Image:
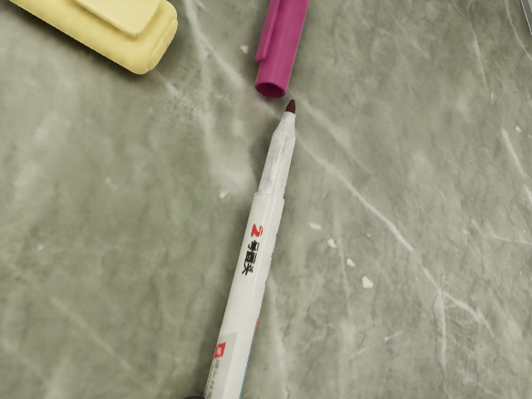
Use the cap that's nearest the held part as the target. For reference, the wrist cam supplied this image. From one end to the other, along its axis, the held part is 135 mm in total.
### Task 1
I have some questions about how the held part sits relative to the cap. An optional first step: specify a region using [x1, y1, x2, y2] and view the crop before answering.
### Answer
[230, 50, 350, 170]
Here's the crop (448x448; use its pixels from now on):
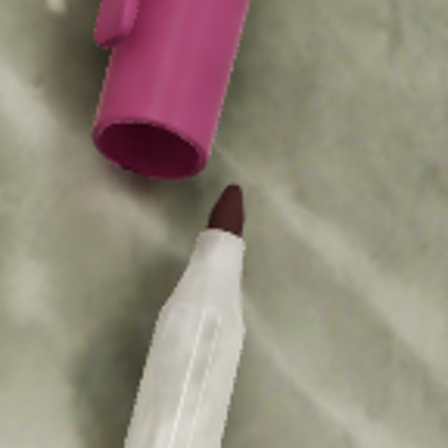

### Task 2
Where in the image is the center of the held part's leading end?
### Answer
(235, 185)

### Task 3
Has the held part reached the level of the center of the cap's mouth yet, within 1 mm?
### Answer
Yes

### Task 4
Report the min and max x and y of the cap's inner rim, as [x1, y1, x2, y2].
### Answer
[99, 122, 199, 176]

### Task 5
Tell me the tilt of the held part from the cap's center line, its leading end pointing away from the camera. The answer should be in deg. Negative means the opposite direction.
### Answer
1

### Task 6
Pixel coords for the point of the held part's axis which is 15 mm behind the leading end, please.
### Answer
(199, 335)

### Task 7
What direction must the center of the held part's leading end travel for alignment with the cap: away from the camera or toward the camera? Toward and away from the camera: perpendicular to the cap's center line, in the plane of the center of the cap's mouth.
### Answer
Toward

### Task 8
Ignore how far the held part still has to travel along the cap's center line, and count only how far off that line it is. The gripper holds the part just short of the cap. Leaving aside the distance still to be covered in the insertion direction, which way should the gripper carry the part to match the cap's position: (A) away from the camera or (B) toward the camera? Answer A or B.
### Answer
B

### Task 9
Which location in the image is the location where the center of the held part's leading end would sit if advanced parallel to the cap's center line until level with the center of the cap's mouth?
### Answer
(236, 181)

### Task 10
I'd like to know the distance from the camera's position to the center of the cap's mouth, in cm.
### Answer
12.2 cm

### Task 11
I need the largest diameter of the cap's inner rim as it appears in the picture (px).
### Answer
103

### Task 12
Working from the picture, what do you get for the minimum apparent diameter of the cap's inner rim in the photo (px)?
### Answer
49

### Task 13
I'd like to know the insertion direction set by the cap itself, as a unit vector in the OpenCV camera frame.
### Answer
[0.23, -0.96, 0.17]

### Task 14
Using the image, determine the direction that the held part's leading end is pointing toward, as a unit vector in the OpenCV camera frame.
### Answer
[0.23, -0.96, 0.18]

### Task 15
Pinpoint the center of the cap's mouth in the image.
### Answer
(149, 150)

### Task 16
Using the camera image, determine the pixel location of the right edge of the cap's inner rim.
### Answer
(199, 163)

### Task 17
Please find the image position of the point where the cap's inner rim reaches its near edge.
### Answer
(153, 125)
